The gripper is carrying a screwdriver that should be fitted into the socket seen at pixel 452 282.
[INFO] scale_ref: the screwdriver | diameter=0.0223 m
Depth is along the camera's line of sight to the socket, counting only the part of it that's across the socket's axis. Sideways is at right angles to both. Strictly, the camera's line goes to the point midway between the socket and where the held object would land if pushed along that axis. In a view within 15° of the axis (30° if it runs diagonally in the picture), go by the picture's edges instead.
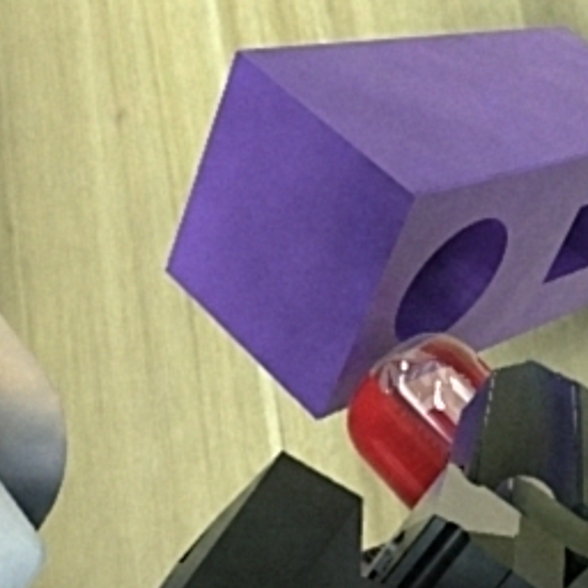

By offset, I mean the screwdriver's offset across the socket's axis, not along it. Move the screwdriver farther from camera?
Yes
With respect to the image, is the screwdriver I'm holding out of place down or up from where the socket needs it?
down
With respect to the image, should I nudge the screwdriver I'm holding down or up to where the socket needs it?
up
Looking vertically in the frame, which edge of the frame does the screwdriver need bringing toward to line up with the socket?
The top edge
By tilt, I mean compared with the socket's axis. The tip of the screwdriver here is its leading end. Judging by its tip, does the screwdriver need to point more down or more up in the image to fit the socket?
down
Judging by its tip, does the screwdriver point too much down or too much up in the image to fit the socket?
up
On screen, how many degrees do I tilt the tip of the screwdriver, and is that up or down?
3°, down
